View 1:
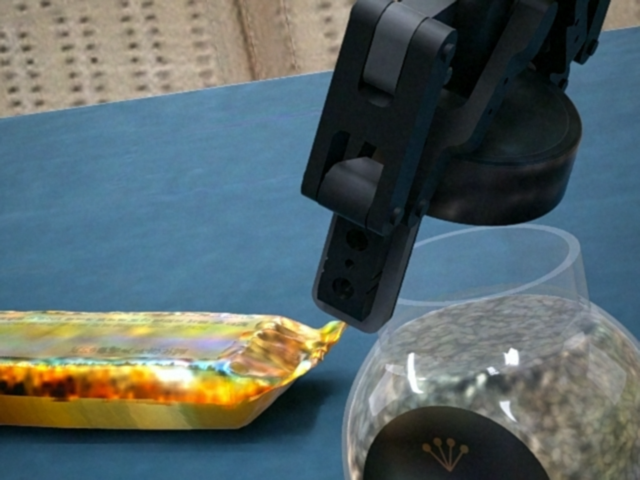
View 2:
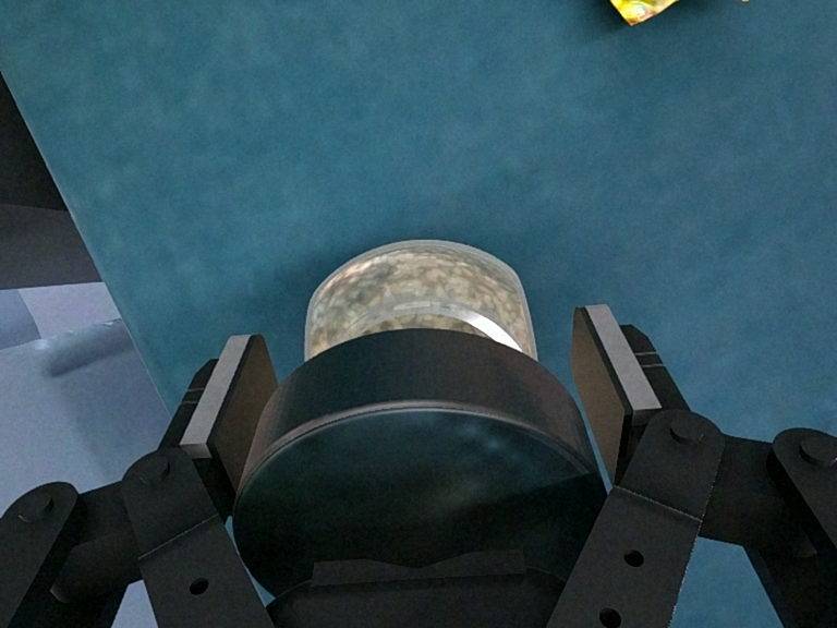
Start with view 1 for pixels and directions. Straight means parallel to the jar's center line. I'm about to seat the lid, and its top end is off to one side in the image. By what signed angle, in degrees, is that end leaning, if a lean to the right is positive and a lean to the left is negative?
23°
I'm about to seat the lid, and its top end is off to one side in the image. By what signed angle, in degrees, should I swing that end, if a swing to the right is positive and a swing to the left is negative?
-23°
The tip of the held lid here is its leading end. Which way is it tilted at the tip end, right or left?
left
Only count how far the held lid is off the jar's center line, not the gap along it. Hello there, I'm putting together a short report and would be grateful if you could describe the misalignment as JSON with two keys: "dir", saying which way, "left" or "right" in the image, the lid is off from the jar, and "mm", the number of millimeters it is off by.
{"dir": "left", "mm": 1}
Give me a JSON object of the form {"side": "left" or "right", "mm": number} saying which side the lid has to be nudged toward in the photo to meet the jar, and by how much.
{"side": "right", "mm": 1}
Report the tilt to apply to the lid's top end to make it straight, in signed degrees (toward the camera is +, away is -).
-16°
